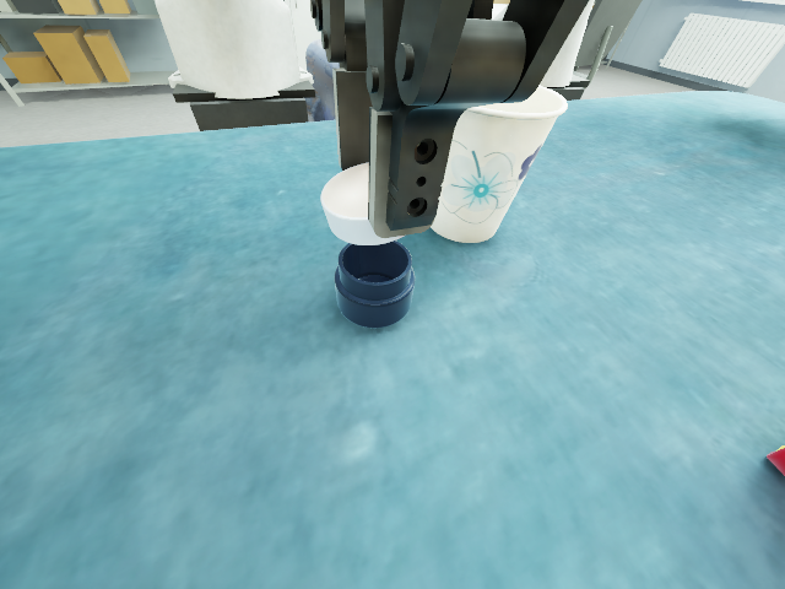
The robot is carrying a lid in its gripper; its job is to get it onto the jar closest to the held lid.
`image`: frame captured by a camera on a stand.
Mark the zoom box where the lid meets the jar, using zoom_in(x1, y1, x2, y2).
zoom_in(260, 150, 450, 340)
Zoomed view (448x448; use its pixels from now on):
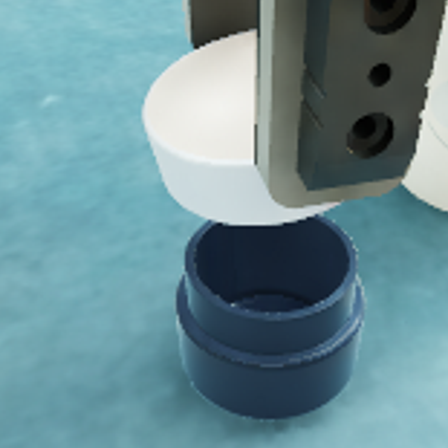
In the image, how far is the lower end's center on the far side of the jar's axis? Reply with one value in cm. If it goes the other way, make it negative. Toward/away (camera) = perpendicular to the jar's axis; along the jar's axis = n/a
-0.2
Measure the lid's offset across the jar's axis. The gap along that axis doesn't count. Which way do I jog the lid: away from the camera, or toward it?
away
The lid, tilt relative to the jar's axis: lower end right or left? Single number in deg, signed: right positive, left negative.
11
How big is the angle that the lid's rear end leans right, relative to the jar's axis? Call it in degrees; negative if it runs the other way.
-11
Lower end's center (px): [273, 149]
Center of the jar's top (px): [272, 256]
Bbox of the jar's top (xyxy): [184, 202, 359, 319]
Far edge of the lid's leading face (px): [274, 87]
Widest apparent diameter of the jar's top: 175 px
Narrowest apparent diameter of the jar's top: 116 px
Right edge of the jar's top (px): [359, 258]
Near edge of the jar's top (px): [270, 320]
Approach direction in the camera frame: [-0.06, 0.66, 0.75]
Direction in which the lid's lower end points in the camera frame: [0.12, 0.62, 0.77]
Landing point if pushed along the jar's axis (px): [271, 261]
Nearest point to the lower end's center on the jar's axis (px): [274, 143]
